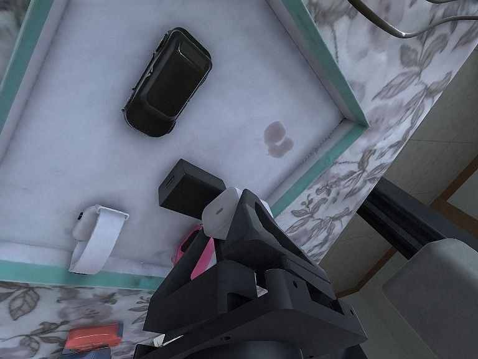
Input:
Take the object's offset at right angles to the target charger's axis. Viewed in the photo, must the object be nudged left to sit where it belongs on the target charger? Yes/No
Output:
Yes

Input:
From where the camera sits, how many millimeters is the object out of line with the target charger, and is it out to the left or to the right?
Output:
31.0 mm, to the right

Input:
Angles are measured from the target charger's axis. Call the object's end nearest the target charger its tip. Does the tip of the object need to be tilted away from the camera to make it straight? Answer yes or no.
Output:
yes

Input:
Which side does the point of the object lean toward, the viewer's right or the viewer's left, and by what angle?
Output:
The viewer's right, 6°

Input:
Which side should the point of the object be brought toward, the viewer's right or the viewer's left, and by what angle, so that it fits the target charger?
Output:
The viewer's left, 6°

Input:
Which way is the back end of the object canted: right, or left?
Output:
It's canted left.
